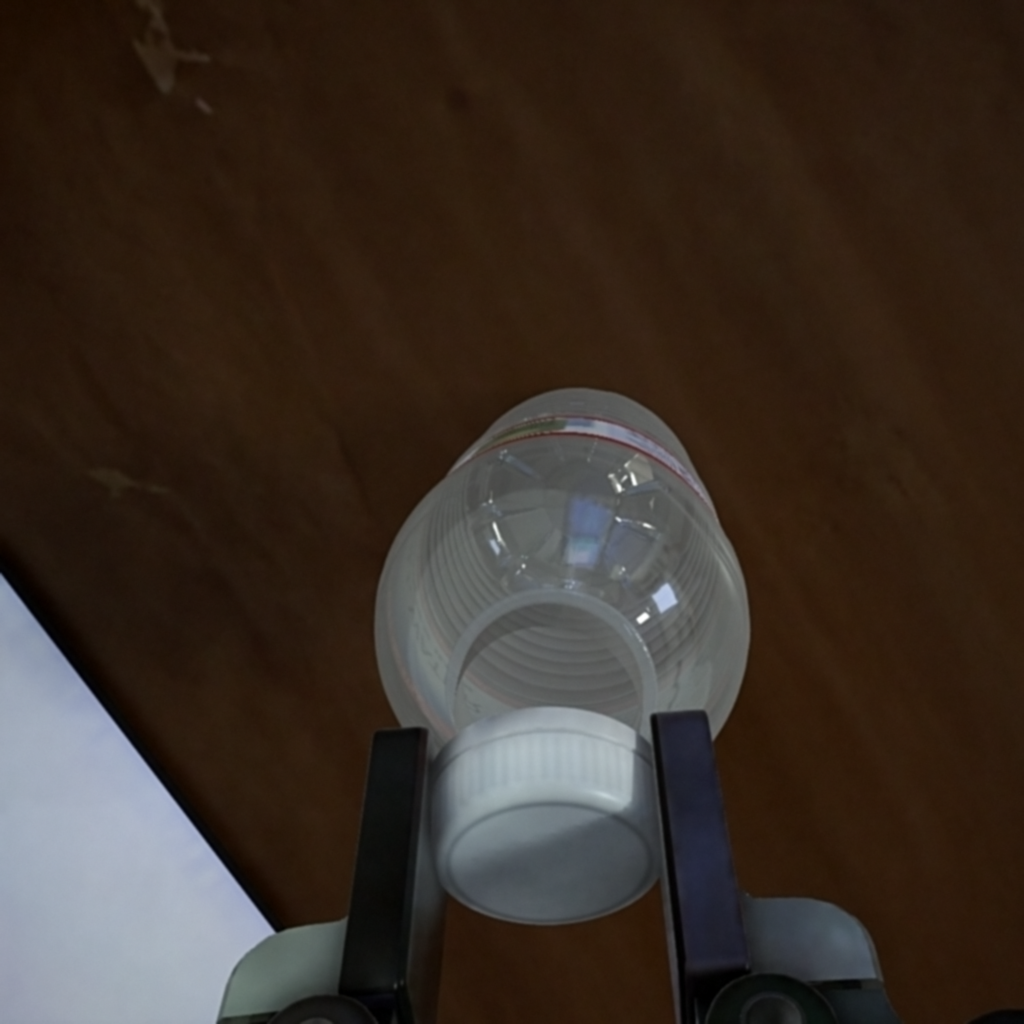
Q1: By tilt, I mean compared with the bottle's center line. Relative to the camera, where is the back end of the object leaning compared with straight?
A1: Away from the camera

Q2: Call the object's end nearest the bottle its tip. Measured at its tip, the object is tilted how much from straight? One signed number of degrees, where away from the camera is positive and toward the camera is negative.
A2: -31°

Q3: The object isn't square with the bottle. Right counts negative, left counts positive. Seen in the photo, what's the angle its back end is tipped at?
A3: -8°

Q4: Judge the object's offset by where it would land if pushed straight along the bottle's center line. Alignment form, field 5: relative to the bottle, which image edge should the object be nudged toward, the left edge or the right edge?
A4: Left edge

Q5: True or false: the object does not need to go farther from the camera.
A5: True

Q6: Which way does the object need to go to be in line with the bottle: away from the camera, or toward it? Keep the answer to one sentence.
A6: It needs to go toward the camera.
